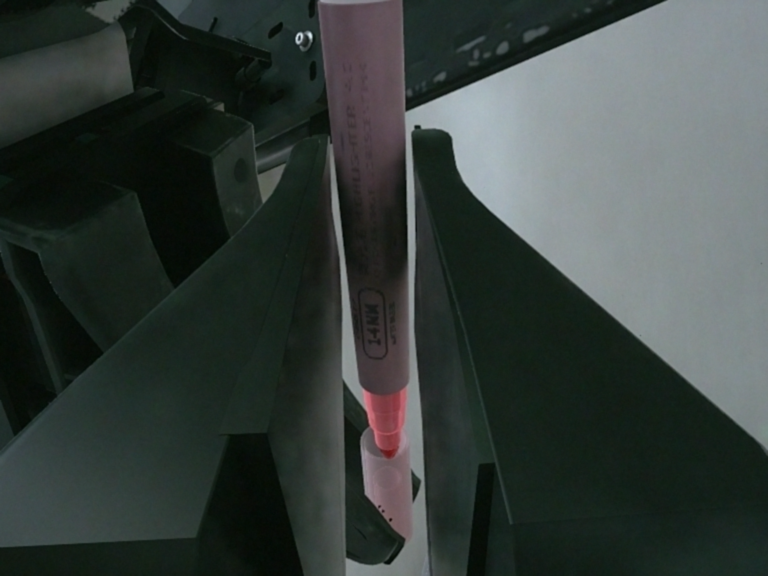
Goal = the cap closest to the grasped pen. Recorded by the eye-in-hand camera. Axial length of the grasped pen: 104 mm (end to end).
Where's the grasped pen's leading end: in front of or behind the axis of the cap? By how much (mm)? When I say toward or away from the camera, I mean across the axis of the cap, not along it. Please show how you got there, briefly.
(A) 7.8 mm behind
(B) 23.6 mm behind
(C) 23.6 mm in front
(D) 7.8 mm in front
Leading end at [388, 458], cap at [384, 440]
Gap along the axis ≈ 2.9 mm
Pushed straight in, it lands at [389, 465]
Its miss has a component of 25.4 px toward the viewer
Scale that way ≈ 3.25 px/mm
Offset = 25.4 / 3.25 = 7.8 mm
Answer: D

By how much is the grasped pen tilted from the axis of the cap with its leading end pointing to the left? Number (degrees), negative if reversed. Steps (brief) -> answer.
Leading end at [388, 458]
50 mm back along its center line: [377, 288]
If it were straight, that would be at [378, 290]
The difference has a component of 0.2 px to the left
At about 5.21 px/mm, that's 0.2 / 5.21 = 0.0 mm
Its rear end leans asin(0.0 / 50) = 0° that way
Answer: 0

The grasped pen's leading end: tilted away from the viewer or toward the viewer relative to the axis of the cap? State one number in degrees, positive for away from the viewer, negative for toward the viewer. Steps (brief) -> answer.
If it were straight, the grasped pen would be seen about 38° from end-on
It's seen about 39° from end-on
Its rear end leans 39 - 38 = 1° away from the viewer, so its leading end points toward the viewer
Answer: -1

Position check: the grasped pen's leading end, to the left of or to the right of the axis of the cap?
Right
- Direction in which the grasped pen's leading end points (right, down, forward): [0.05, 0.83, 0.56]
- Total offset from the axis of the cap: 7.9 mm
